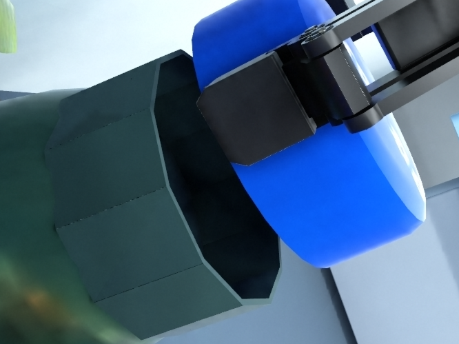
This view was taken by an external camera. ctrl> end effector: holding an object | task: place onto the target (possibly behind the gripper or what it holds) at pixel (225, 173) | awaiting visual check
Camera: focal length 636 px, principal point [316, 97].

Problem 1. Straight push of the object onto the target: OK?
Not yet. Tilt the object's rear end 5.5 deg toward the bottom of the picture, pivoting on its leading end. Shift the object 4 mm toward the bottom of the picture and 14 mm toward the viewer. Then push it straight on.
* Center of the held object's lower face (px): [270, 139]
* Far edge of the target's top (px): [261, 158]
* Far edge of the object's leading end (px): [300, 129]
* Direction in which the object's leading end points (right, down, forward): [-0.87, 0.45, 0.18]
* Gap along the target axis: 10 mm
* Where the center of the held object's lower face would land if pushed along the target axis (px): [236, 152]
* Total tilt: 5.6 deg
